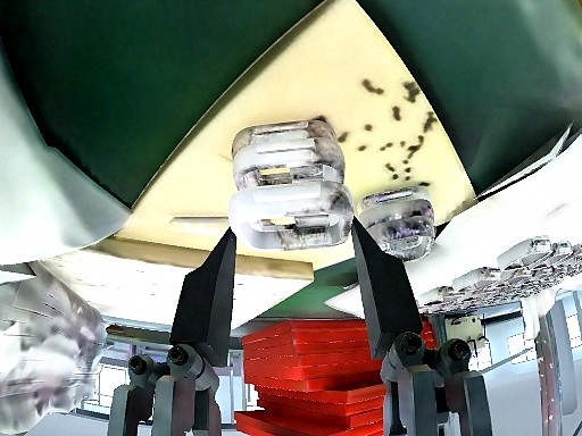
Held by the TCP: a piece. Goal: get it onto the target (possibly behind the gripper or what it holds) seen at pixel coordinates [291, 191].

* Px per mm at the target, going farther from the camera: 1.3
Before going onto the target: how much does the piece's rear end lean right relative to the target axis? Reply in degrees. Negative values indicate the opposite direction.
0
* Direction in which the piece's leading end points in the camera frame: [-0.04, -0.90, 0.42]
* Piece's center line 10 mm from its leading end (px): [293, 231]
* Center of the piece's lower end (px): [292, 209]
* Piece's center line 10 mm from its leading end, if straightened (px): [293, 230]
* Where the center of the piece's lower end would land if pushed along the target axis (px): [291, 190]
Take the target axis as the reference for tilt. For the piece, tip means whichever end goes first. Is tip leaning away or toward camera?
toward
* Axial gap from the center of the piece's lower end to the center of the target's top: 10.2 mm
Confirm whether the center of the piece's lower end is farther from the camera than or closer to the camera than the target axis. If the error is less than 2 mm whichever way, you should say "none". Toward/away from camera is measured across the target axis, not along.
none
